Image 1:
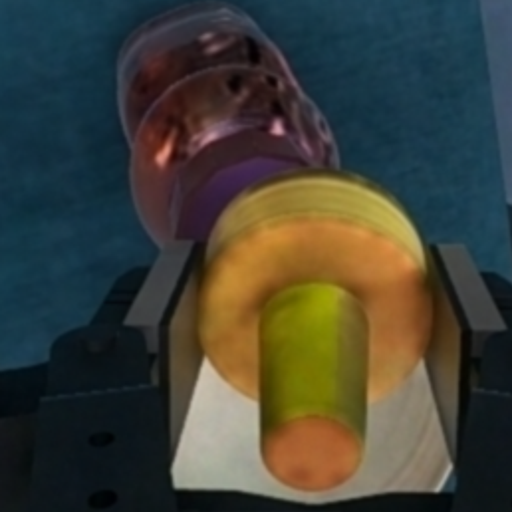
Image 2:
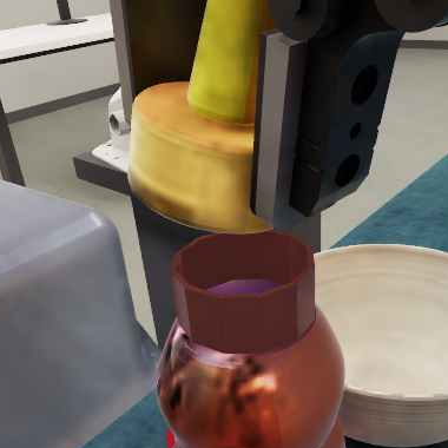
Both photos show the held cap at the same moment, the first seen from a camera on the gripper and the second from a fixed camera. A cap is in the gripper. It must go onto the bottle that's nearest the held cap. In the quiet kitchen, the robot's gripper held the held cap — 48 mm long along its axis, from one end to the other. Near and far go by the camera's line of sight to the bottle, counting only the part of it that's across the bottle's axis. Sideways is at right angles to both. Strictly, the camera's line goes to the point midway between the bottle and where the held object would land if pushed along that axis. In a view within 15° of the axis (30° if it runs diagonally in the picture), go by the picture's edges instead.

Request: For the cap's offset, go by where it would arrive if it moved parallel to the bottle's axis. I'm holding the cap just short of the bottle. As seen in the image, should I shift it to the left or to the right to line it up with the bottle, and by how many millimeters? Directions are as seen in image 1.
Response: To the left, 7.4 mm
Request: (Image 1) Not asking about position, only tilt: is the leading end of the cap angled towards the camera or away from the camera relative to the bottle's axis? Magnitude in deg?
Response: 2° towards
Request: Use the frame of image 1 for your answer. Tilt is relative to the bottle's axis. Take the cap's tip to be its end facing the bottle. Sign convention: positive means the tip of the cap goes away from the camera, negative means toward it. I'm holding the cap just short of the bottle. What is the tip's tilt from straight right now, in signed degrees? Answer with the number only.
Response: -2
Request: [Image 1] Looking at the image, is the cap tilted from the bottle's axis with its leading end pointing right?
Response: yes
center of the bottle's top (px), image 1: [260, 232]
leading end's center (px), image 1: [314, 259]
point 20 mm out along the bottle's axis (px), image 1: [278, 275]
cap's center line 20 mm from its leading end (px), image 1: [314, 326]
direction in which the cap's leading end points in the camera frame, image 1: [0.00, -0.34, 0.94]
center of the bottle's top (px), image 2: [242, 258]
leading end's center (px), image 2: [214, 190]
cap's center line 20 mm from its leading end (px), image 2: [229, 107]
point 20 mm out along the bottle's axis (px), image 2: [236, 180]
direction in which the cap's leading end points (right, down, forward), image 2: [-0.18, 0.80, 0.58]
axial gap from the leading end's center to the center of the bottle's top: 15.7 mm
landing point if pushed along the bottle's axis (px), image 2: [220, 249]
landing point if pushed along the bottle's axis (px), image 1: [297, 227]
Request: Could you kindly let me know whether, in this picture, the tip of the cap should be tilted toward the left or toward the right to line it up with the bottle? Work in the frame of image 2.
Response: The tip should be tilted toward the right.
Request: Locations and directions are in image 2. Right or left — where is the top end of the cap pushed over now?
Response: It is pushed over to the right.
